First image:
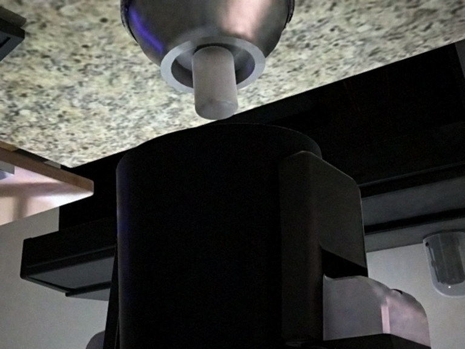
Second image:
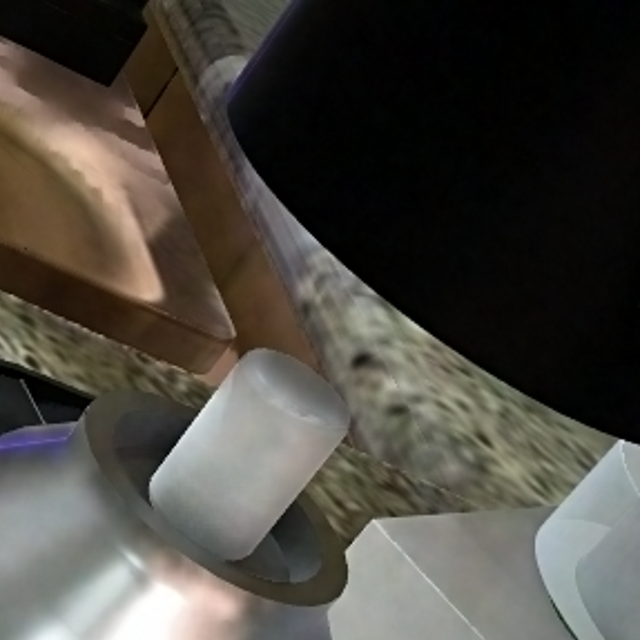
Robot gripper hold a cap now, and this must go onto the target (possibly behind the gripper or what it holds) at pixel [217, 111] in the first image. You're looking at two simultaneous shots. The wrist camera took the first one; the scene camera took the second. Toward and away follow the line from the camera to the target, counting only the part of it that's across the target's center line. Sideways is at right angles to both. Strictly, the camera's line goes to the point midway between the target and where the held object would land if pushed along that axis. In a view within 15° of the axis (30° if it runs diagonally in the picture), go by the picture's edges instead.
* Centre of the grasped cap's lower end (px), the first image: (219, 168)
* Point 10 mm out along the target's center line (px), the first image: (220, 145)
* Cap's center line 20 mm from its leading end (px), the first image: (227, 246)
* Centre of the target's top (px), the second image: (302, 384)
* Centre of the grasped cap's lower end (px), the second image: (469, 254)
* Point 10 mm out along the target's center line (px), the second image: (367, 301)
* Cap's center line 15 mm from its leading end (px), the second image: (579, 115)
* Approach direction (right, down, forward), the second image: [-0.49, 0.73, 0.48]
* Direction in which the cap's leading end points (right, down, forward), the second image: [-0.48, 0.73, 0.48]
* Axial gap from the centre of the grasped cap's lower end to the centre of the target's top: 18.6 mm
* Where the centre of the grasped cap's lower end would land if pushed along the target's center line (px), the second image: (345, 411)
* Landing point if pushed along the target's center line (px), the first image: (214, 103)

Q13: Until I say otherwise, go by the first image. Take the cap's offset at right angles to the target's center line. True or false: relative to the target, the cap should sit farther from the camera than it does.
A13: True

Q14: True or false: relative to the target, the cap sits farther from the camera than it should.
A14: False

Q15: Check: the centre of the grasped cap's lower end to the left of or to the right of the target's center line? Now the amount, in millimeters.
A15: 0.6 mm left

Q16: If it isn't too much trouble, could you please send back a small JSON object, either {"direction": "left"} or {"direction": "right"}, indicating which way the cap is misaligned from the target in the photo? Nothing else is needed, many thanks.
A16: {"direction": "left"}

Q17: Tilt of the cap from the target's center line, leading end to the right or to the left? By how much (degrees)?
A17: 0°
